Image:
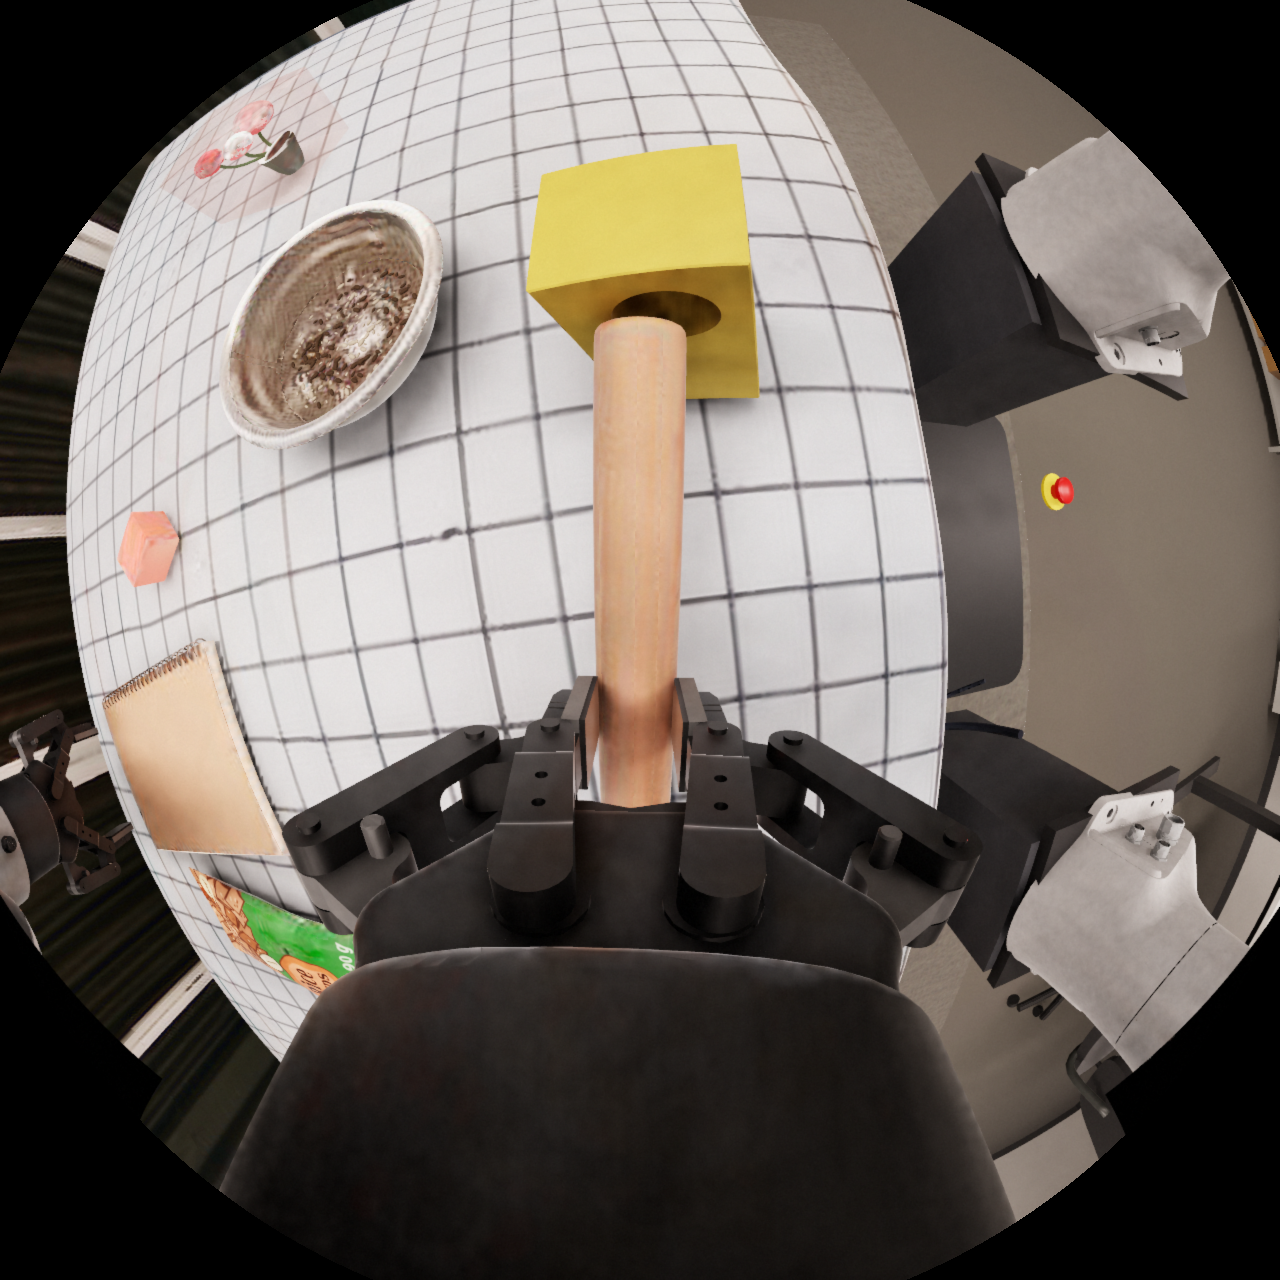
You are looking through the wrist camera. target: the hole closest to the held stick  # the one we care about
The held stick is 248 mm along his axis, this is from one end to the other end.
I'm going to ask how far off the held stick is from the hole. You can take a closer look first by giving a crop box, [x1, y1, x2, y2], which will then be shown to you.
[440, 250, 910, 720]
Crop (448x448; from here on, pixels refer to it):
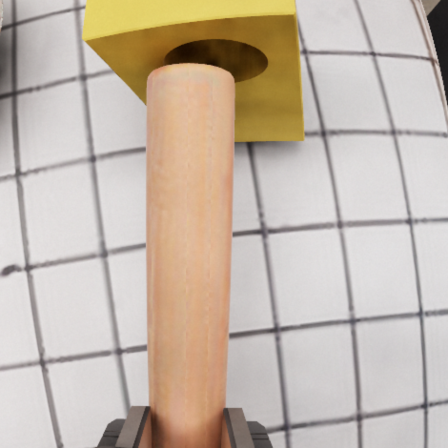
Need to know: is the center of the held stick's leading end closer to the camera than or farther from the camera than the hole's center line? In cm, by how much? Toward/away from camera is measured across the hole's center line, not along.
0.07 cm closer
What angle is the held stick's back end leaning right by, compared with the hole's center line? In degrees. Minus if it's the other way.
0
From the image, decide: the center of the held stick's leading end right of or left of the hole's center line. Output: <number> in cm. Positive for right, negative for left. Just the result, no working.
-0.78
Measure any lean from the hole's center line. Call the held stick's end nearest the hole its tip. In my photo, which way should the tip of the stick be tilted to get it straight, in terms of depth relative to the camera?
Away from the camera
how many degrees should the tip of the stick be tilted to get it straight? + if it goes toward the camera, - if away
-12°
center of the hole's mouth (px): [215, 63]
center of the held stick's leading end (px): [190, 71]
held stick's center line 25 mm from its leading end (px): [189, 146]
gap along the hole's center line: 0.37 cm
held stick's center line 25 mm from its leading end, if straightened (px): [189, 142]
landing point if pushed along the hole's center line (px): [190, 62]
